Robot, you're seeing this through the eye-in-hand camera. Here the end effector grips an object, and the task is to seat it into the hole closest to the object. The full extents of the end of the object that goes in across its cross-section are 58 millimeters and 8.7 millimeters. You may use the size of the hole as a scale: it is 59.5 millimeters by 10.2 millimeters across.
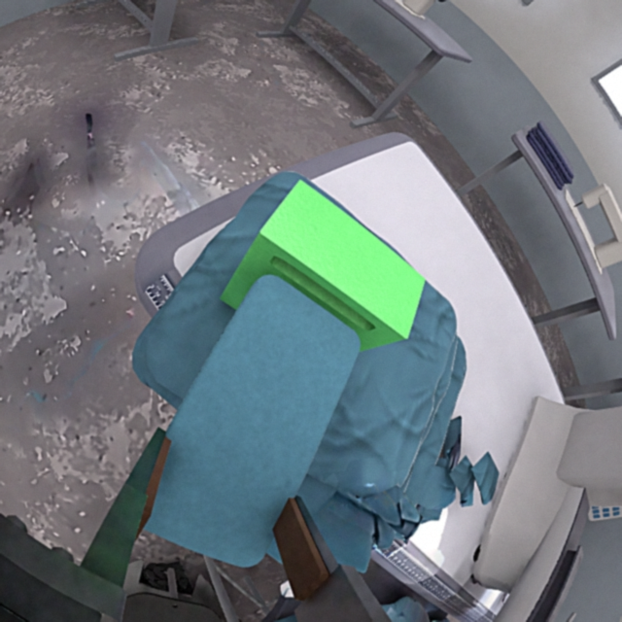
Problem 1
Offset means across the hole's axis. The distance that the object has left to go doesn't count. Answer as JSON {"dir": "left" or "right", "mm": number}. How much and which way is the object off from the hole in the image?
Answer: {"dir": "left", "mm": 1.9}
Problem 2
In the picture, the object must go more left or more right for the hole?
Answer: More right
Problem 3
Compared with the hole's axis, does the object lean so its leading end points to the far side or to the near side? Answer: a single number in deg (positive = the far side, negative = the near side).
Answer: 0
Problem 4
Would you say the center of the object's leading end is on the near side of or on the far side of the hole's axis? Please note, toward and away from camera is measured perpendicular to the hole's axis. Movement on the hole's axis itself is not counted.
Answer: far side
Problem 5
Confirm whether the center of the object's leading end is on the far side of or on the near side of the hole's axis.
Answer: far side
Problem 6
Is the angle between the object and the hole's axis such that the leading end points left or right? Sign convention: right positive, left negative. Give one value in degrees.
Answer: 0
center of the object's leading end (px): x=314, y=306
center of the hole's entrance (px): x=324, y=295
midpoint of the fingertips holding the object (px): x=223, y=483
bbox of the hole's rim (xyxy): [269, 255, 375, 331]
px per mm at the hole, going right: 2.2
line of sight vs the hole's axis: 60°
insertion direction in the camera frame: [0.41, -0.80, 0.44]
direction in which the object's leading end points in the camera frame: [0.41, -0.80, 0.45]
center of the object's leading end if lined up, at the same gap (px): x=319, y=306
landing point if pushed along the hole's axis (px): x=320, y=295
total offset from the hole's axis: 2.8 mm
